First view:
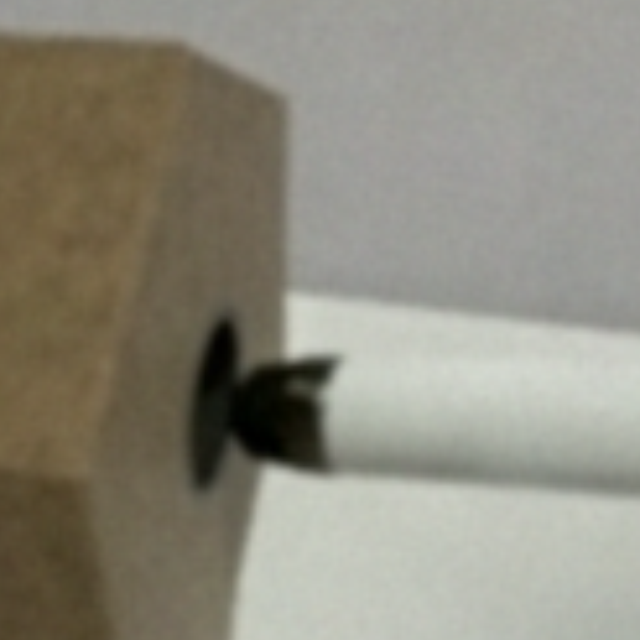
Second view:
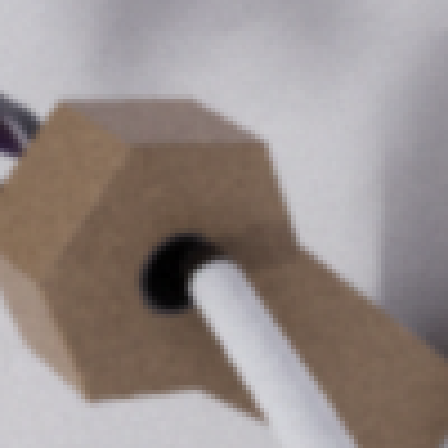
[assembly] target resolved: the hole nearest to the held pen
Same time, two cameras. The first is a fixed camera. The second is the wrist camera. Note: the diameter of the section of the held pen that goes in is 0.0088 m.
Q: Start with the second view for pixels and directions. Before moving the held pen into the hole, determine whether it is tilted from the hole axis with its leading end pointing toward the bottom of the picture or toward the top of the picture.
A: Up
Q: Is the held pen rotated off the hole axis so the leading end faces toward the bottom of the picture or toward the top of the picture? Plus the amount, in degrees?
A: 12° up
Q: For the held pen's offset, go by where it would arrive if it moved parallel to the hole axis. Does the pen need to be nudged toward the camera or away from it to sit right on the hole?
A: Toward it
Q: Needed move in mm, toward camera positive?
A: 0.9 mm
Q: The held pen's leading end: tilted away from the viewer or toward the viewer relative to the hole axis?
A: Away
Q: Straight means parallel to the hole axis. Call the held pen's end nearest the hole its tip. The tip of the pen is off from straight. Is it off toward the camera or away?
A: away
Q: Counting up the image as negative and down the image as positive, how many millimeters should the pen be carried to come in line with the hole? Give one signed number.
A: +4.3 mm
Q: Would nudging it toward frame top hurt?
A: Yes
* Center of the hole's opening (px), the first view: [215, 405]
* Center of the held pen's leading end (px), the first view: [234, 411]
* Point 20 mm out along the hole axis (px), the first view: [500, 445]
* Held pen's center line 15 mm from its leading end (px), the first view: [427, 421]
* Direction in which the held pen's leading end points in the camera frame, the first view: [-0.86, -0.11, 0.50]
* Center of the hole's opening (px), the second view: [178, 274]
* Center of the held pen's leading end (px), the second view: [198, 256]
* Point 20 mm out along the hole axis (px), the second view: [245, 323]
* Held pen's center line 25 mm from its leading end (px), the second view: [249, 335]
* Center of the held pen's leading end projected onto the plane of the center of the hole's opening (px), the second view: [197, 255]
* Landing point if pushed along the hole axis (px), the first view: [229, 411]
